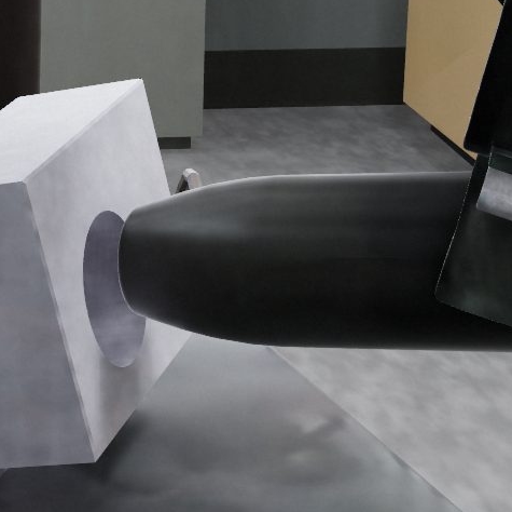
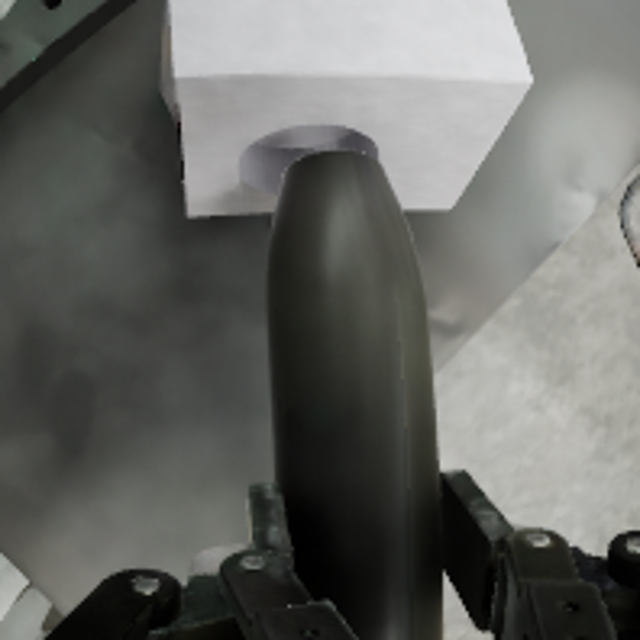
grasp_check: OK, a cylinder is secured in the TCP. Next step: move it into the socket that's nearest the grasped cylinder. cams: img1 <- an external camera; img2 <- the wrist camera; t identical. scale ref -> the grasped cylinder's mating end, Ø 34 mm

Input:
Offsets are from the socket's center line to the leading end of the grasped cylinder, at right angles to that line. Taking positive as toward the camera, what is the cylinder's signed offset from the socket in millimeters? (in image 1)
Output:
-3.1 mm
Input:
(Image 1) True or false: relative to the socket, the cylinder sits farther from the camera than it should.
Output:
True
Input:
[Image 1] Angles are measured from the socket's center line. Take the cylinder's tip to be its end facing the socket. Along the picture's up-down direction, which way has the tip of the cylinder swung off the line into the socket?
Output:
Upward
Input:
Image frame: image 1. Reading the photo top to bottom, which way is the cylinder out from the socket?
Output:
Toward the top
